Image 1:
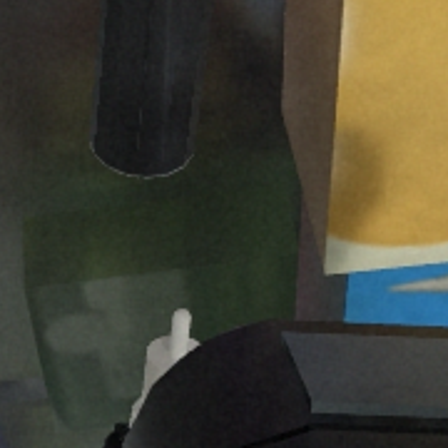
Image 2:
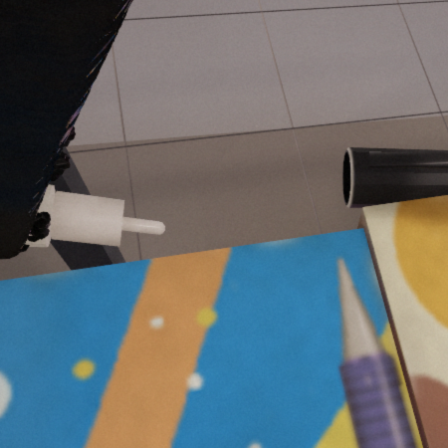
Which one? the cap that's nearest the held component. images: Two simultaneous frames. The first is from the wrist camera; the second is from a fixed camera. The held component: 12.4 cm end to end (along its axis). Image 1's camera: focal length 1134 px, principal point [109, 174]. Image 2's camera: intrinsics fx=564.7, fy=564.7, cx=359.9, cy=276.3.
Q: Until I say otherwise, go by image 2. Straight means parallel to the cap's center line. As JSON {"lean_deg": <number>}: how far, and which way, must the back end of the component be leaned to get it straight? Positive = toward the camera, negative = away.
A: {"lean_deg": -12}
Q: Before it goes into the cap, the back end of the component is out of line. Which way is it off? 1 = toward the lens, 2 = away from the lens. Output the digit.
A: 1
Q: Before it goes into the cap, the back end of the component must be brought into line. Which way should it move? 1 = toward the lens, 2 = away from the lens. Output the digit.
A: 2
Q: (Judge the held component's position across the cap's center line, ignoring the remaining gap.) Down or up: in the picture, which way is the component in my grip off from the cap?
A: down
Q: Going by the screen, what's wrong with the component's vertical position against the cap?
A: It's low
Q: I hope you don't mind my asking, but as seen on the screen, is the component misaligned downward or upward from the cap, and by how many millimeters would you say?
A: Downward, 9 mm
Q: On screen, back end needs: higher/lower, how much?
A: Lower, 8°
